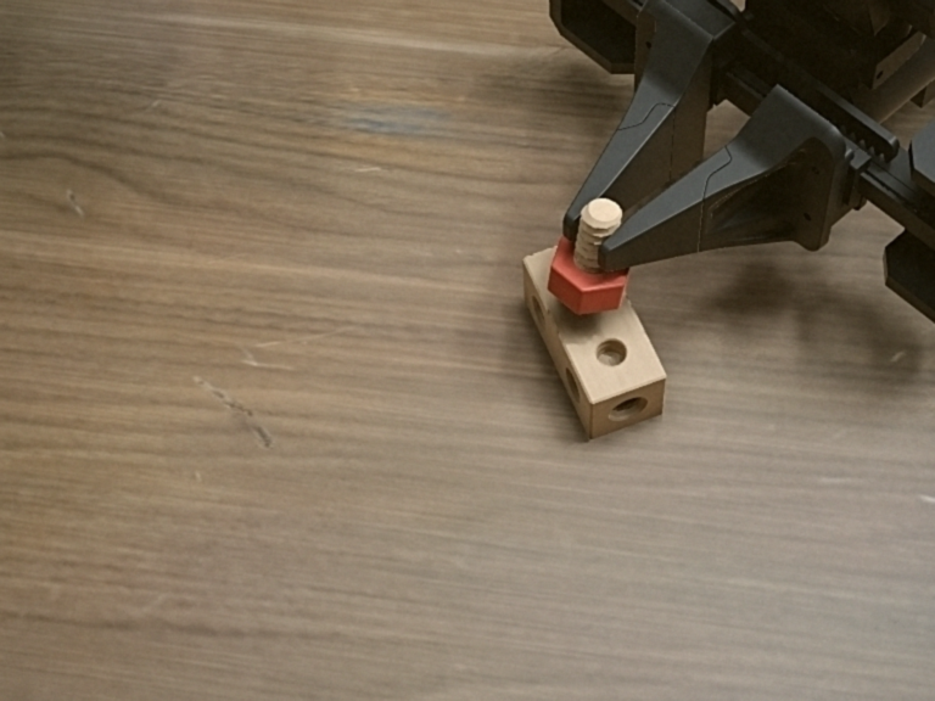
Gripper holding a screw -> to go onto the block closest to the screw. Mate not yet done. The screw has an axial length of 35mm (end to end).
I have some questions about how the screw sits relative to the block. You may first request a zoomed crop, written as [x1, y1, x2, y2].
[420, 180, 730, 490]
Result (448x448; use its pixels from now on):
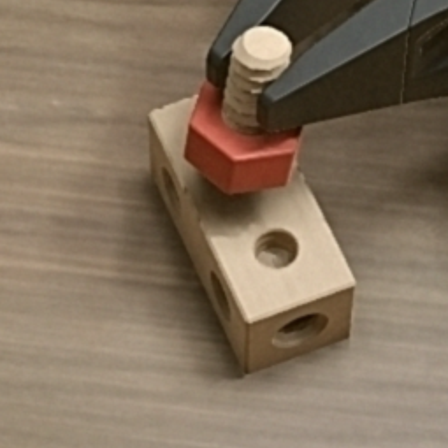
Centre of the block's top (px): (250, 195)
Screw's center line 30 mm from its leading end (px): (259, 59)
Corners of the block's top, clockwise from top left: (146, 110), (253, 73), (358, 283), (246, 323)
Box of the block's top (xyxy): [146, 73, 358, 323]
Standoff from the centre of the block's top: 13 mm
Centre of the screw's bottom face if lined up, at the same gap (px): (250, 165)
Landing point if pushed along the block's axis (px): (241, 180)
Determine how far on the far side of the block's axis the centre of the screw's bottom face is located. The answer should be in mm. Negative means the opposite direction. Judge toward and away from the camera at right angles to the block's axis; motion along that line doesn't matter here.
4
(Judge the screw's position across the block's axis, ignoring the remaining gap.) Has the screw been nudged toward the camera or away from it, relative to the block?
Away from it
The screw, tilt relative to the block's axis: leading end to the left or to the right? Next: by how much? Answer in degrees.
Left, 7°
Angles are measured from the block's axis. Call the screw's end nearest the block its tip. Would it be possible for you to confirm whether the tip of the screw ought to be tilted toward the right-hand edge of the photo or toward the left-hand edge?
It ought to be tilted toward the right-hand edge.
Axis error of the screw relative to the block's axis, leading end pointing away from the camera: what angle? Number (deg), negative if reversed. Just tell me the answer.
-10
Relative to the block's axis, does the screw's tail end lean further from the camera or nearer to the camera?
Further
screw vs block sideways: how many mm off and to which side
2 mm, left
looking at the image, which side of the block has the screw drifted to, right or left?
left
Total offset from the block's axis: 4 mm
